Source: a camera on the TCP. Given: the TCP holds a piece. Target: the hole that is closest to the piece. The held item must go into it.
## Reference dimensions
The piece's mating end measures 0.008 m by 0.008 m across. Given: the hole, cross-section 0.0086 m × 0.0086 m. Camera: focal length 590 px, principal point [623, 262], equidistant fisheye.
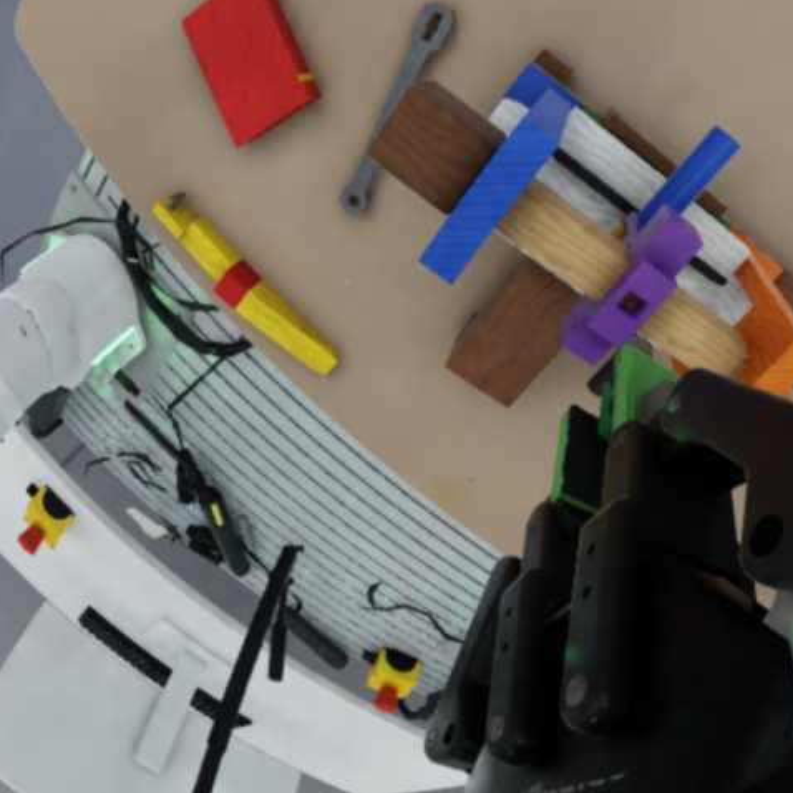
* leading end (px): [637, 342]
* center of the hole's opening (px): [631, 306]
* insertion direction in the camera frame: [-0.05, -0.36, 0.93]
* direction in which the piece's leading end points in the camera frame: [0.03, -0.38, 0.92]
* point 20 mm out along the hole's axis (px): [635, 329]
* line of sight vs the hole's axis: 26 degrees
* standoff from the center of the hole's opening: 30 mm
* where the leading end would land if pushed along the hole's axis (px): [631, 305]
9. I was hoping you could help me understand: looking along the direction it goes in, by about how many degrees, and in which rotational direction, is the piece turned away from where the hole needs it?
12° clockwise
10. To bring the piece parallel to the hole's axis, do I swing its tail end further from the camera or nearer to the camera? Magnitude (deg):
Can't tell exactly from this view: probably between 19 degrees nearer and 21 degrees further. I'd look again from closer, or from another side.
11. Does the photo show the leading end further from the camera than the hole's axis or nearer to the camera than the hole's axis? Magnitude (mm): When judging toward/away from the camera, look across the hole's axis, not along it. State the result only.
0 mm
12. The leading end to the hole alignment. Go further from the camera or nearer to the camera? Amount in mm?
0 mm
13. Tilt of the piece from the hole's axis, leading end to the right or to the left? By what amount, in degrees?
Can't tell exactly from this view: probably between 1 degree left and 35 degrees right. I'd look again from closer, or from another side.
